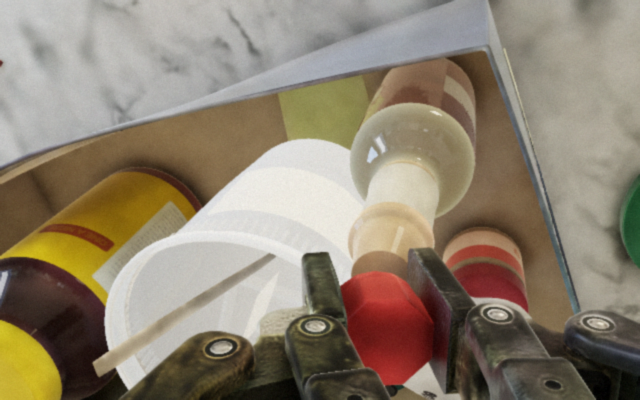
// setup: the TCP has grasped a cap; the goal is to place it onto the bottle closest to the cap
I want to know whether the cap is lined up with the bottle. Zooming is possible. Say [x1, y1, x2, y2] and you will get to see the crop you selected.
[270, 200, 440, 370]
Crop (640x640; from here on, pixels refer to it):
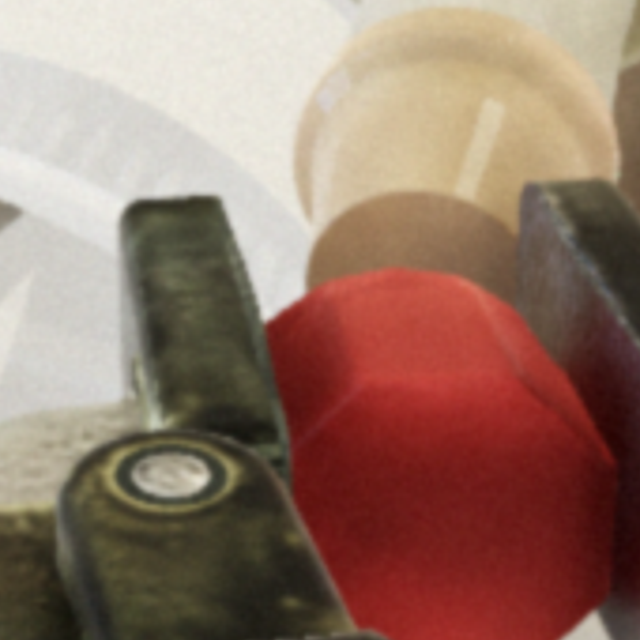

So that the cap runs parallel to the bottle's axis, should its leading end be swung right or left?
right

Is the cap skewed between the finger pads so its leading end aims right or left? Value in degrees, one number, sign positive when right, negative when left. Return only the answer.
0

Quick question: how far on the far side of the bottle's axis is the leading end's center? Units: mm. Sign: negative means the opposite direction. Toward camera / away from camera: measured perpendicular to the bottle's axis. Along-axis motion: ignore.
0.5

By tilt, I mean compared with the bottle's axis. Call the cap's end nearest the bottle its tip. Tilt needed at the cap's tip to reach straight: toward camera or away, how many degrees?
Toward, 10°

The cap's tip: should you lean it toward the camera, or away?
toward
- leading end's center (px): [389, 427]
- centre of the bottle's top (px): [421, 294]
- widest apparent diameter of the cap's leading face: 345 px
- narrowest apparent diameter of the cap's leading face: 304 px
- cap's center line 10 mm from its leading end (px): [418, 503]
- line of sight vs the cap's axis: 31°
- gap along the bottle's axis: 16.2 mm
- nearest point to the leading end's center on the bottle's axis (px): [390, 420]
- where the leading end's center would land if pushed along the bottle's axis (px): [420, 300]
